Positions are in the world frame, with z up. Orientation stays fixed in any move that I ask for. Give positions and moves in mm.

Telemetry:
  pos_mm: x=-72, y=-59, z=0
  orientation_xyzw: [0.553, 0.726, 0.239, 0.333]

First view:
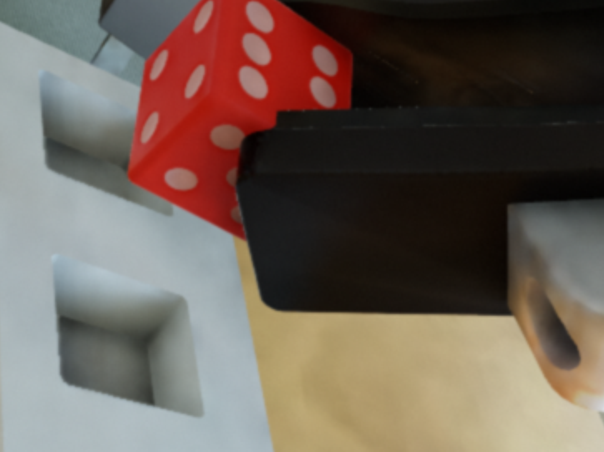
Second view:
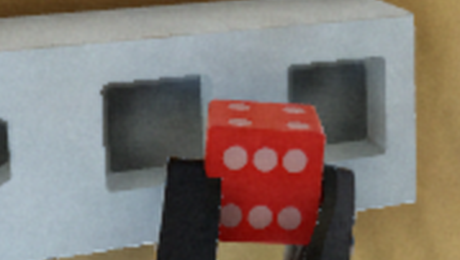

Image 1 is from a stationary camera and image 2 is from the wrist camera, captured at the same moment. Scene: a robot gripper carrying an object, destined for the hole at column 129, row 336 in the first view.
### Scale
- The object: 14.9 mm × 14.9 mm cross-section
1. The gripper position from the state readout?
x=-72, y=-59, z=0
